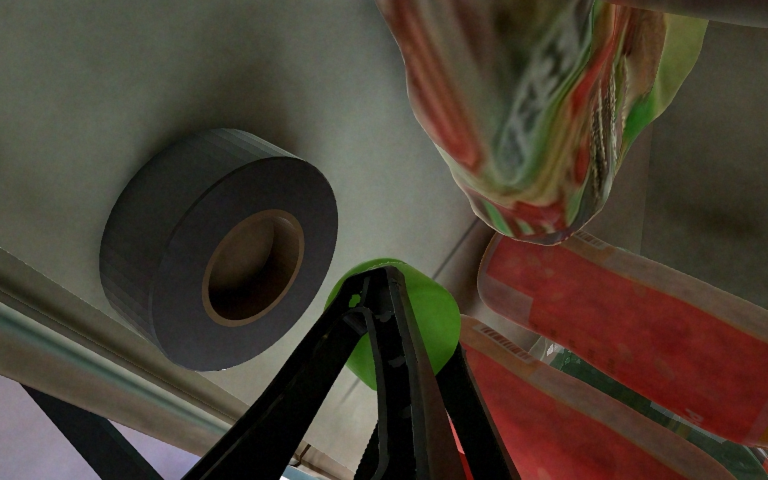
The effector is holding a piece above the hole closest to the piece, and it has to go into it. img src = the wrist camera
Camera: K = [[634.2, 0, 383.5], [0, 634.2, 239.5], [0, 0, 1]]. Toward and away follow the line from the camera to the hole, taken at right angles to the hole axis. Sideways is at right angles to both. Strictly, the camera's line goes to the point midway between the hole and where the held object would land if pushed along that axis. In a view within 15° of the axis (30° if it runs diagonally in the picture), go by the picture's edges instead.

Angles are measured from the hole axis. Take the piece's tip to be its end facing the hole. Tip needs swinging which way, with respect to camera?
Toward the camera.
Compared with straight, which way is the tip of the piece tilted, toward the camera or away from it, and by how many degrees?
Away from the camera, 21°
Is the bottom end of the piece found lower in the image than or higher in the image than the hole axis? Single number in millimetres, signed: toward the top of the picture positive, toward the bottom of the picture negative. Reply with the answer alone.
8
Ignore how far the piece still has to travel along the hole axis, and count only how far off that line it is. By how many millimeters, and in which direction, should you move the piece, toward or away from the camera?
4 mm toward the camera
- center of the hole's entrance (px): [256, 269]
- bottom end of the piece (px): [372, 310]
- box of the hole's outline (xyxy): [208, 216, 299, 320]
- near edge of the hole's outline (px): [222, 248]
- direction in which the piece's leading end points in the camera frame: [-0.53, -0.31, 0.79]
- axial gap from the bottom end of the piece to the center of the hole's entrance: 36 mm
